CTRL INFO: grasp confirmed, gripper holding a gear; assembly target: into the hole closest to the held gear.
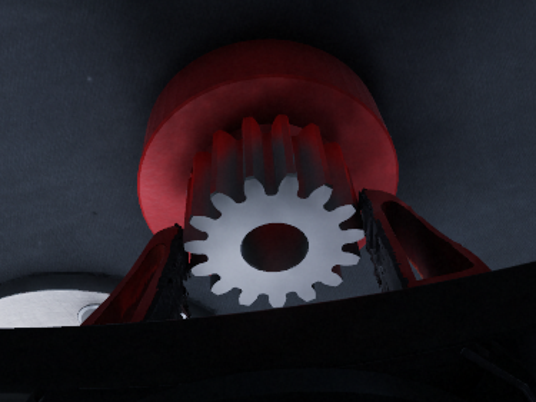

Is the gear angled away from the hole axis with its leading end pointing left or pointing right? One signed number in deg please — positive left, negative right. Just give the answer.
-1.0
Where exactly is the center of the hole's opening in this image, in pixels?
(269, 193)
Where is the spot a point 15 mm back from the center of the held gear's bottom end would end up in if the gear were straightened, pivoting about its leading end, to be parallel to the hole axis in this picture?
(273, 219)
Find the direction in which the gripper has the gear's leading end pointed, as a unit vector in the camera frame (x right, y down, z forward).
[-0.02, -0.47, 0.88]
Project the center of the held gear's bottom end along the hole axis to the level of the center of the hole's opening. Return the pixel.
(268, 176)
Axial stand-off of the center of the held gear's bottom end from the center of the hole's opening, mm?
3.0 mm
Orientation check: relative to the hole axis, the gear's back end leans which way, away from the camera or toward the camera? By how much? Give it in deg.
Away, 0.1°
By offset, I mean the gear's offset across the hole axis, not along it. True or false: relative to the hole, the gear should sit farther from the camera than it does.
True
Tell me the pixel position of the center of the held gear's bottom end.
(269, 182)
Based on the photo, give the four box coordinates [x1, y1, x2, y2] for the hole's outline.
[186, 123, 351, 253]
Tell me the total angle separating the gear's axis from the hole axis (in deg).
1.0°
